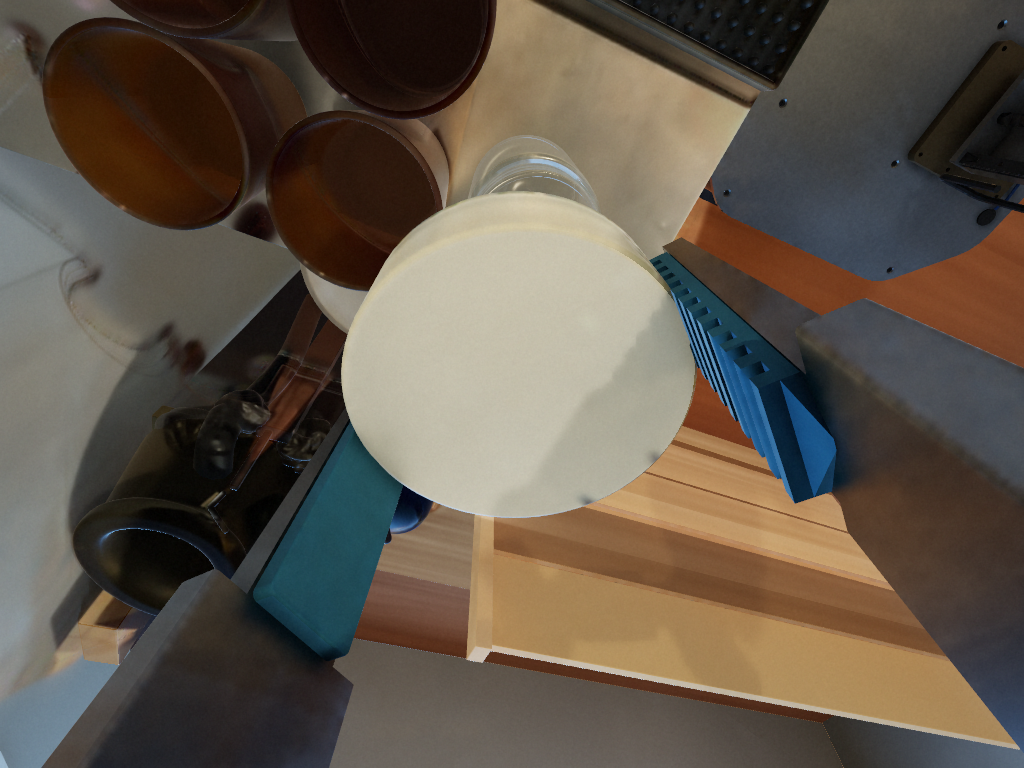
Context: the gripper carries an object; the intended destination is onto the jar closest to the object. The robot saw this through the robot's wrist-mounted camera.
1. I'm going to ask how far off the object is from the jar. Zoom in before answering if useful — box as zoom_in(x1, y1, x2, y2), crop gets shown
zoom_in(220, 0, 790, 570)
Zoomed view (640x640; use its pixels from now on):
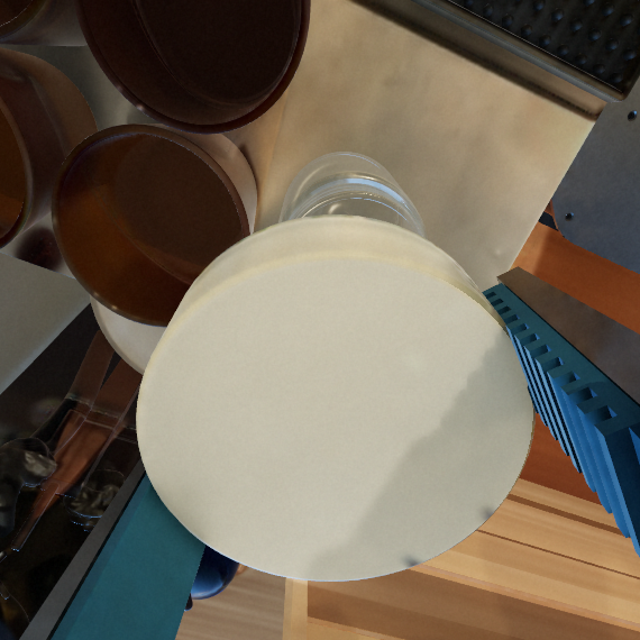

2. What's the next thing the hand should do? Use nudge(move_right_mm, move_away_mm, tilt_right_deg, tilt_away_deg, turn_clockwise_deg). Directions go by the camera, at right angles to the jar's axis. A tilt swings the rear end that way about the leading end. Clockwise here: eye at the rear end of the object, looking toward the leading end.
nudge(8.9, 13.4, 0, -1, 0)

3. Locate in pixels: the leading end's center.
(332, 386)

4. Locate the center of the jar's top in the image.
(353, 274)

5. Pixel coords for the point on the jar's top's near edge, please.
(343, 192)

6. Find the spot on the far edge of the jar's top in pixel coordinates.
(362, 343)

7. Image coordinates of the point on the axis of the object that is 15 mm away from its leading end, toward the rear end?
(336, 432)

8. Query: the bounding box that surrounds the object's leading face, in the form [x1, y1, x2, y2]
[165, 214, 496, 508]

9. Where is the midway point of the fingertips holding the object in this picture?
(337, 406)

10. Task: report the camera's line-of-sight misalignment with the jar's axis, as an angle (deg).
18

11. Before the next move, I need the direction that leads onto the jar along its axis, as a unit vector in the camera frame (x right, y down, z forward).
[-0.02, -0.55, 0.83]

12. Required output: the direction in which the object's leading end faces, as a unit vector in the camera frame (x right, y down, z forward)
[-0.03, -0.56, 0.83]

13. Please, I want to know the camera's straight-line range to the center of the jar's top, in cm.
20.4 cm

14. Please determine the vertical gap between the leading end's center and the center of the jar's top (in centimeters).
10.68

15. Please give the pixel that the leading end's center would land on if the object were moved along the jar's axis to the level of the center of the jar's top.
(324, 240)
